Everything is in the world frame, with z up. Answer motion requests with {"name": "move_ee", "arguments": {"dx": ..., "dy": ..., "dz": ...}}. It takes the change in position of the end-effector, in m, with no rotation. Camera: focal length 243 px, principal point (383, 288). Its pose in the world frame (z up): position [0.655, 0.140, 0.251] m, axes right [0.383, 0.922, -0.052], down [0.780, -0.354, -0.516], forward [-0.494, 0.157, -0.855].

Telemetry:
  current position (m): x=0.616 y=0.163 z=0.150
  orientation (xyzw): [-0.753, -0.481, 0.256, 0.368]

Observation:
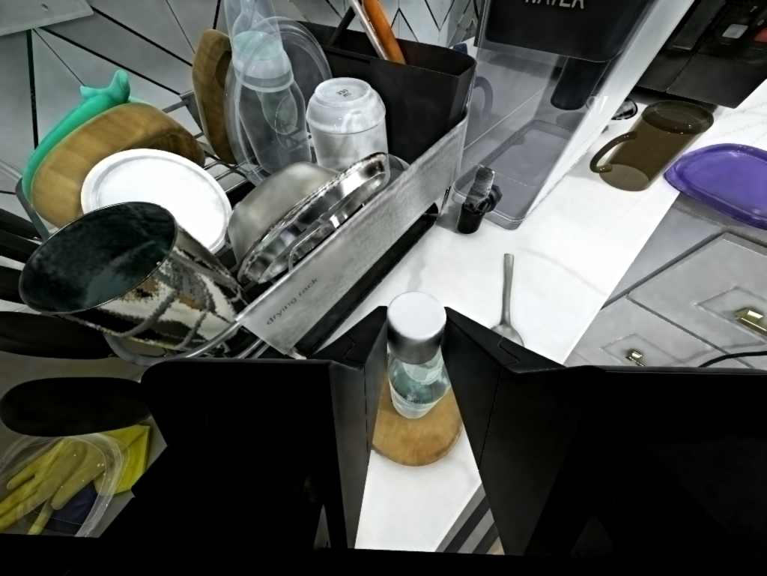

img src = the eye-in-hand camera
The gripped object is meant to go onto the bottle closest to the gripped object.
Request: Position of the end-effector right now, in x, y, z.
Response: x=0.616 y=0.163 z=0.150
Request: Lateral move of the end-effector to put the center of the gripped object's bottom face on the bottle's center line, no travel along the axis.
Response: {"name": "move_ee", "arguments": {"dx": 0.006, "dy": 0.004, "dz": 0.000}}
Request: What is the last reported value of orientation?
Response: [-0.753, -0.481, 0.256, 0.368]
